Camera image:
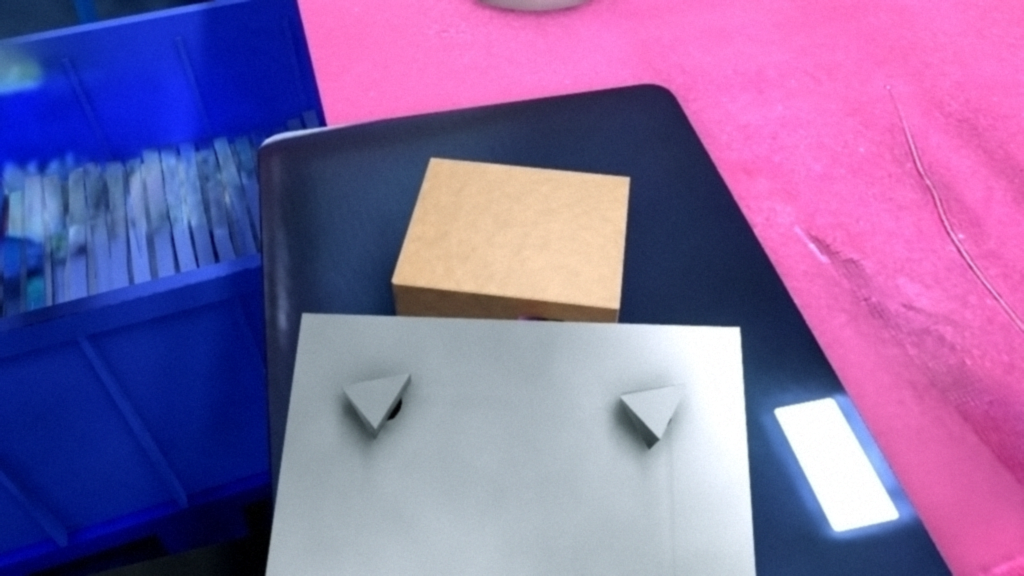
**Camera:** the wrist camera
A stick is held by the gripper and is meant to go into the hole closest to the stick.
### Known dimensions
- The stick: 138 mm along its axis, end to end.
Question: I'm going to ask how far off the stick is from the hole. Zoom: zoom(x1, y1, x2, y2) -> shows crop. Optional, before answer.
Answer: zoom(470, 230, 620, 380)
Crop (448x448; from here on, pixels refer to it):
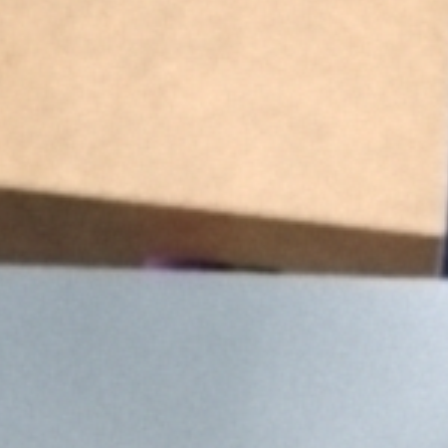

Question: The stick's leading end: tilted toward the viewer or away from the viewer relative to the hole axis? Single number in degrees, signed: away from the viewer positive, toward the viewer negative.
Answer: 9.7

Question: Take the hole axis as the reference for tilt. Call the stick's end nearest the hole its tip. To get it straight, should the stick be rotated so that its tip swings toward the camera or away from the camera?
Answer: Toward the camera

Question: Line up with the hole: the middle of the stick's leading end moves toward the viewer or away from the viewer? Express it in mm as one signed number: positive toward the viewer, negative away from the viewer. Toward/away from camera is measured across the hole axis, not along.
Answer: -4

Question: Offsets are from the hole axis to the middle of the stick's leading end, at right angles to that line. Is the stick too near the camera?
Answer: Yes
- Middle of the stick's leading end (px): (181, 263)
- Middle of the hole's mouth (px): (241, 298)
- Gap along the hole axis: 0 mm
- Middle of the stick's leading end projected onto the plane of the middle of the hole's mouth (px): (182, 258)
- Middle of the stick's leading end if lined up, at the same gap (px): (240, 303)
